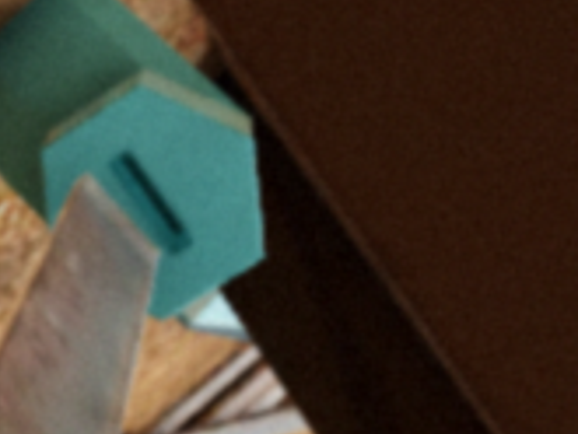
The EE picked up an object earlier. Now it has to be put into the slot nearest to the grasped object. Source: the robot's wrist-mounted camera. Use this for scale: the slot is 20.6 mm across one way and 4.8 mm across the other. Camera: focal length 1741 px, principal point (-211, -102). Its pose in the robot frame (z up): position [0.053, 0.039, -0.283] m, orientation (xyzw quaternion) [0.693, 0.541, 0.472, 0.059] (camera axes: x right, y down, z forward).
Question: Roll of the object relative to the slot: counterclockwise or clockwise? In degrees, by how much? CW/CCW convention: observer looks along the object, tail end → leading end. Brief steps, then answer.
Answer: Across its leading end, its midline runs from (81, 176) to (154, 257)
Matched to the slot, that would run from (86, 172) to (149, 261)
So it's rolled about 7° counterclockwise
Answer: counterclockwise, 7°

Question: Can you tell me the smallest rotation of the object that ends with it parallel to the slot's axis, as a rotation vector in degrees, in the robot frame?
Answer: [-1, 1, 0]

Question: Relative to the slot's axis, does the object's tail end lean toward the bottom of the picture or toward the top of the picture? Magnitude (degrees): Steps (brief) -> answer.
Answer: Leading end at (117, 216)
50 mm back along its center line: (93, 285)
If it were straight, that would be at (96, 289)
The difference has a component of 4.4 px toward the top of the picture
At about 6.67 px/mm, that's 4.4 / 6.67 = 0.7 mm
Its tail end leans asin(0.7 / 50) = 1° that way, so its leading end points toward the bottom of the picture
Answer: up, 1°

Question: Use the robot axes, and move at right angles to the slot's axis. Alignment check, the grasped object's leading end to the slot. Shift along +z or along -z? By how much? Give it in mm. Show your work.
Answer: Move right ≈ 5.0 mm, along [-0.20, 0.67, 0.71]
Move toward the bottom of the picture ≈ -0.1 mm, along [0.72, -0.39, 0.57]
z: 5.0 × 0.71 + -0.1 × 0.57 = 3.5 mm
Answer: +z, 3.5 mm

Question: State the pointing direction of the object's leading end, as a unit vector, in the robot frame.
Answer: [0.67, 0.63, -0.40]

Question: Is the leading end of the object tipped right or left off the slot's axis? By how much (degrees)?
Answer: right, 1°

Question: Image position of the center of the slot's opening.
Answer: (150, 203)

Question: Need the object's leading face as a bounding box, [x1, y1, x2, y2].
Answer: [75, 170, 161, 263]

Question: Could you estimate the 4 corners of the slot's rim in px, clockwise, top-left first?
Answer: (105, 163), (127, 148), (194, 243), (172, 257)

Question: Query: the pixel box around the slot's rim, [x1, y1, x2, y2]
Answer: [105, 148, 194, 257]

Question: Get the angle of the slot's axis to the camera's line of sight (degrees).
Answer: 12°

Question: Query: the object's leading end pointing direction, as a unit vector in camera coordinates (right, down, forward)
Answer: [0.25, -0.03, 0.97]

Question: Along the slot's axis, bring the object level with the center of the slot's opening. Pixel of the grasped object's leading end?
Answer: (122, 202)
